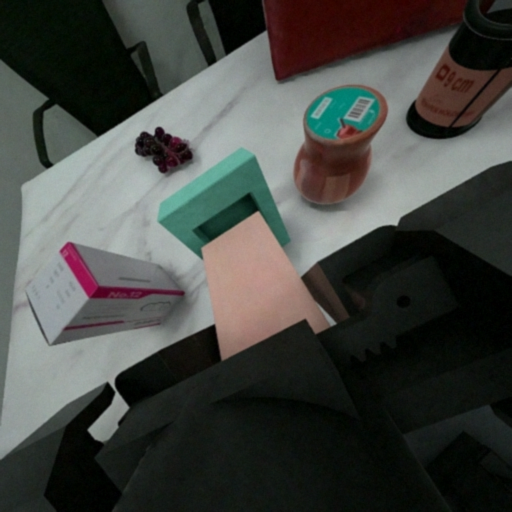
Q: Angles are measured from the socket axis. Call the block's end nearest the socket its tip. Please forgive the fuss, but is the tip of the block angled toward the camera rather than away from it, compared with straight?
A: Yes
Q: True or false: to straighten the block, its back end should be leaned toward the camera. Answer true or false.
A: true
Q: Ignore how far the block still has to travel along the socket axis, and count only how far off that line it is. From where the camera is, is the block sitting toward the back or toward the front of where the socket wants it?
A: back
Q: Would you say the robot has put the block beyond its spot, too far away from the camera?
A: Yes
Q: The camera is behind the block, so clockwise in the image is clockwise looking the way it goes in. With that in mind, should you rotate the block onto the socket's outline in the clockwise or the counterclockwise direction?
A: Rotate it in the clockwise direction.
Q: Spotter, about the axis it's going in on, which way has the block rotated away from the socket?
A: Counterclockwise
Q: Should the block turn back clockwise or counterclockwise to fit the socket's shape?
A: clockwise
